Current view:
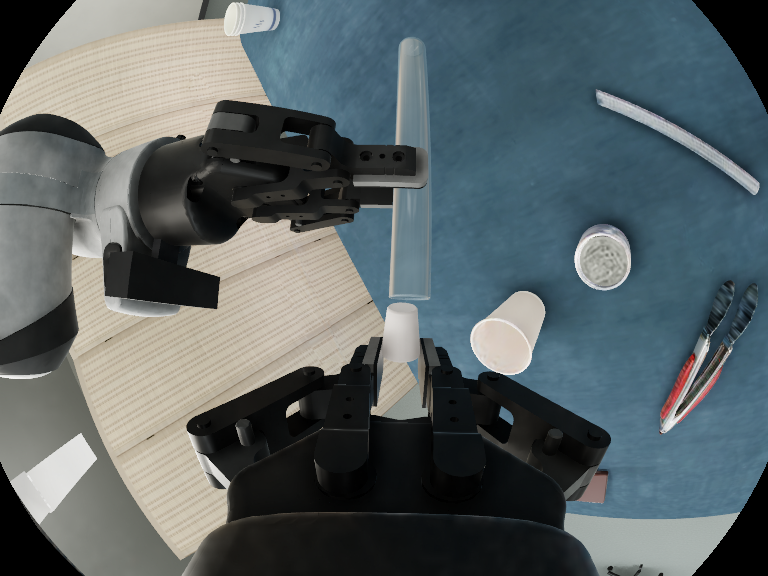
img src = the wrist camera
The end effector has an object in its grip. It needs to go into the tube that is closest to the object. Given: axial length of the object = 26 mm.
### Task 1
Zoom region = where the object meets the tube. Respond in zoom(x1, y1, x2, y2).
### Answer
zoom(350, 260, 460, 370)
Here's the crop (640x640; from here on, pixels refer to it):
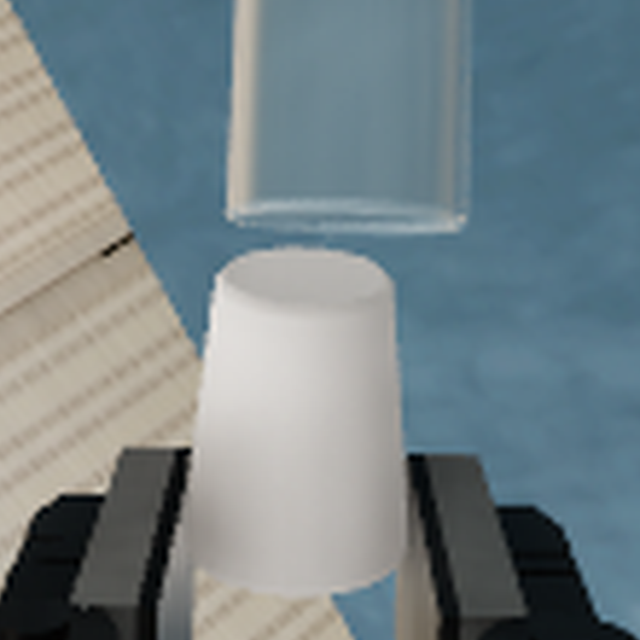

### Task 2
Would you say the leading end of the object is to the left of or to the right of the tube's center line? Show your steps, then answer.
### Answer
Leading end at (304, 274), tube at (347, 224)
Gap along the axis ≈ 4.6 mm
Pushed straight in, it lands at (306, 221)
Its miss has a component of 40.4 px to the left
Scale that way ≈ 11.57 px/mm
Offset = 40.4 / 11.57 = 3.5 mm
Answer: left

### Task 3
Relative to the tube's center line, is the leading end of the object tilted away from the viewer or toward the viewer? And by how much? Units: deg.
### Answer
toward, 24 degrees

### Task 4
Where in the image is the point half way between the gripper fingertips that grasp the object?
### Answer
(296, 576)

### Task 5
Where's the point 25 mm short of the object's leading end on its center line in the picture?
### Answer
(294, 531)

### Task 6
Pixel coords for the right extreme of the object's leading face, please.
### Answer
(394, 278)

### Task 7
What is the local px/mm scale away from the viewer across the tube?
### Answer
1.0

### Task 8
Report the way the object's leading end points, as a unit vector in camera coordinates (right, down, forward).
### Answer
[0.01, -0.96, -0.28]

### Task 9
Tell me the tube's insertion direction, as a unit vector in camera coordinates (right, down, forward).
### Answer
[0.05, -0.99, 0.12]

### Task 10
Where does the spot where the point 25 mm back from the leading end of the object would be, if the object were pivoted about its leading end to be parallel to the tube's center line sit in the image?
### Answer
(291, 565)
